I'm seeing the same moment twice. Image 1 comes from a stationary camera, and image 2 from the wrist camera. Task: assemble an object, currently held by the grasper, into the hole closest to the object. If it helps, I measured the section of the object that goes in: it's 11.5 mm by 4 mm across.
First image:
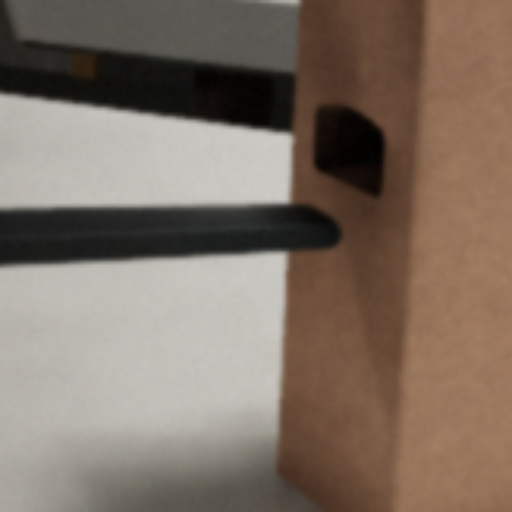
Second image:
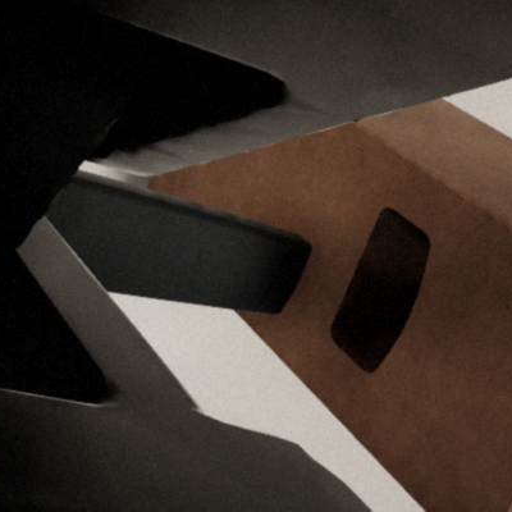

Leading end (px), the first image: (328, 224)
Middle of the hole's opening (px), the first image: (348, 146)
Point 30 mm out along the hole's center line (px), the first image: (123, 162)
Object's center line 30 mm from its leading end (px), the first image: (92, 230)
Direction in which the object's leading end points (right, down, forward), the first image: [0.88, 0.00, 0.48]
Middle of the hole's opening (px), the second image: (381, 292)
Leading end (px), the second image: (295, 276)
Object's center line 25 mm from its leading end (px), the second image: (124, 240)
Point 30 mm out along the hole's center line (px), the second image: (157, 259)
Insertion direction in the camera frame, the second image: [0.86, 0.21, 0.46]
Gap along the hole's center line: 0.0043 m
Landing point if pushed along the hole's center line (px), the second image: (323, 281)
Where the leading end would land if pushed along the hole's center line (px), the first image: (359, 221)
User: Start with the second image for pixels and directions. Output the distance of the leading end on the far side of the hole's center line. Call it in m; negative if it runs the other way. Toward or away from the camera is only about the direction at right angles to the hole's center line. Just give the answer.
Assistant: +0.0096
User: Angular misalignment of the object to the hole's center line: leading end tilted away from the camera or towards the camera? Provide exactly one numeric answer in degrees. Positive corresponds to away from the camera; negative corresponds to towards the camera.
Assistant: +4
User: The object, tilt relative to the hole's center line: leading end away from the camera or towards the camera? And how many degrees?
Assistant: Away, 4°
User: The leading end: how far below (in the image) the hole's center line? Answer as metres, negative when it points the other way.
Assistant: -0.0003
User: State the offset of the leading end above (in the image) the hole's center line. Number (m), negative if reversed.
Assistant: +0.0003
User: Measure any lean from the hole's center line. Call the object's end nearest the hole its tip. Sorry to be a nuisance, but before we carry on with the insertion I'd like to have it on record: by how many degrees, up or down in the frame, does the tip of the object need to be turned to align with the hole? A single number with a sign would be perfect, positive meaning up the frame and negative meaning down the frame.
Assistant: +3°
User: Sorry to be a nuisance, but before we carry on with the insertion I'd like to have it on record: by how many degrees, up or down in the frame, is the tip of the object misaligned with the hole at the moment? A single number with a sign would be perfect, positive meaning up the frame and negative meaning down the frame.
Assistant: -3°
